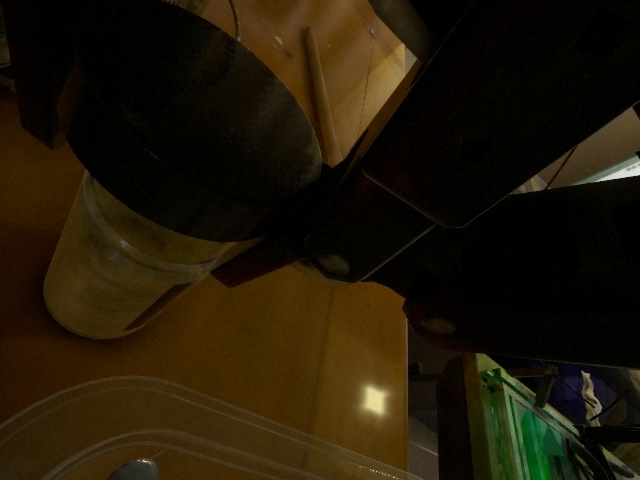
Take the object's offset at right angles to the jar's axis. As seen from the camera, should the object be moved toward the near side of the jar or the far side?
far
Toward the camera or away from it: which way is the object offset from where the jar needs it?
Toward
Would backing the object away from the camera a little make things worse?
No
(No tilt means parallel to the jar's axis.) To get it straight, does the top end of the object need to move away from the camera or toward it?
Toward
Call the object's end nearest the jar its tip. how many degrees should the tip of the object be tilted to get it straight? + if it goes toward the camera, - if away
-4°
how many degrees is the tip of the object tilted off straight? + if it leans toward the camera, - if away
+4°
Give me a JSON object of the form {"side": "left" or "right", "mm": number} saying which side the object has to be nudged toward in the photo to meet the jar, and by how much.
{"side": "right", "mm": 3.3}
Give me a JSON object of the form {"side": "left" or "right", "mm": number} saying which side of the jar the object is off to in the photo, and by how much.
{"side": "left", "mm": 3.3}
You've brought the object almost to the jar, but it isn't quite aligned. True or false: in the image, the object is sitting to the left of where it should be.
True
